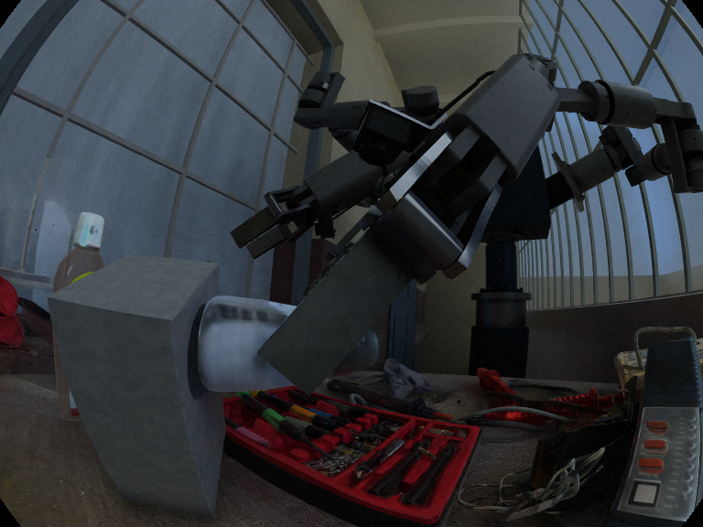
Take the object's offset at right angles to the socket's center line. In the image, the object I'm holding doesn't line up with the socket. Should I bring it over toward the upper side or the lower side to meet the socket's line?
lower

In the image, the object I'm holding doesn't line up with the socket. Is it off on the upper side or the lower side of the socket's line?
upper
